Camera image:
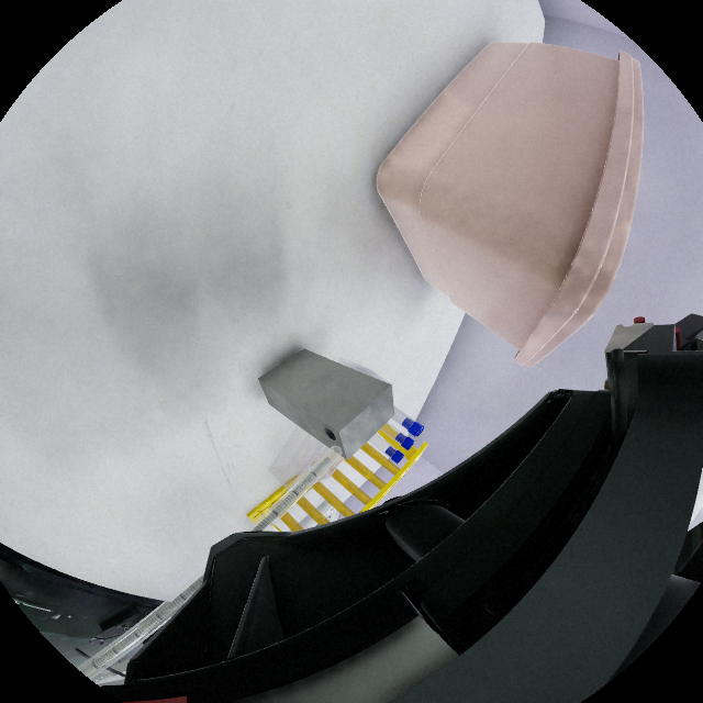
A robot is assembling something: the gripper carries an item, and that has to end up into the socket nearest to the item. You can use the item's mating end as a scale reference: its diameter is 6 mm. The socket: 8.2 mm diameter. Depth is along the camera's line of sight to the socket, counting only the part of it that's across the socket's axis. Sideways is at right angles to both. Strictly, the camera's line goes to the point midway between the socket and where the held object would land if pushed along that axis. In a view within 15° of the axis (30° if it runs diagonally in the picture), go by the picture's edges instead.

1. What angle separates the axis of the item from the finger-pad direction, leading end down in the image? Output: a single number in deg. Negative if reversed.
0
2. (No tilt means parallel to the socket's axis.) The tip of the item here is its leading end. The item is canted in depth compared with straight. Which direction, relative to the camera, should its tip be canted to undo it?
Toward the camera
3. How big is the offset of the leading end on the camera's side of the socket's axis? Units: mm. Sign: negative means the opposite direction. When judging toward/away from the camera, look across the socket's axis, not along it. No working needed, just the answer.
7.3
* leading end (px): (338, 448)
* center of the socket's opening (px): (330, 434)
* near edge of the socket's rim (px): (332, 432)
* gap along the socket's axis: 4.6 mm
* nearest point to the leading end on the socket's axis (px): (323, 439)
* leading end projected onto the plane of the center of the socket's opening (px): (345, 442)
